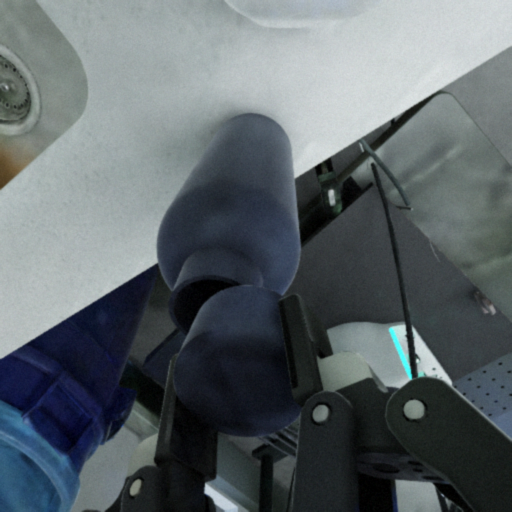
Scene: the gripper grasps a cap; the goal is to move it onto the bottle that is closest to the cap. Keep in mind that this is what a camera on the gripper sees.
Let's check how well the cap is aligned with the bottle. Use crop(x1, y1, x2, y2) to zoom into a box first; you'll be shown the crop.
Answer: crop(130, 220, 380, 470)
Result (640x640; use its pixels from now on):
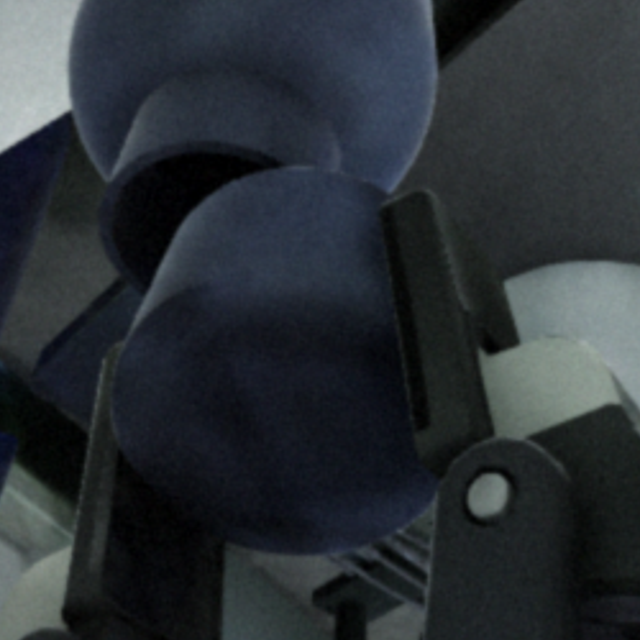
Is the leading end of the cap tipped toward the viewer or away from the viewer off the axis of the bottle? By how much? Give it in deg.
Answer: 9 deg away
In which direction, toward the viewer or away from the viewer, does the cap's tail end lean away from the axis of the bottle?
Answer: Toward
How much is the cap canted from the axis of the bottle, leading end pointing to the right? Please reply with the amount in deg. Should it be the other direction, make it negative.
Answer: +4
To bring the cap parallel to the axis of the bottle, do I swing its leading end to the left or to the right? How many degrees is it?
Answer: 4 deg left
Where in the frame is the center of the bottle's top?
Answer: (215, 237)
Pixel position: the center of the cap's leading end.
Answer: (308, 294)
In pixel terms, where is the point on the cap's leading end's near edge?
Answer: (335, 167)
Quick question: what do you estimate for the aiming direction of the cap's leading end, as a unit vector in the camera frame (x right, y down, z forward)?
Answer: [0.10, -0.38, 0.92]
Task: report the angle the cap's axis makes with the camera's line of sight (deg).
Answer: 35
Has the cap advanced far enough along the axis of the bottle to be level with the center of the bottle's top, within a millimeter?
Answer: No
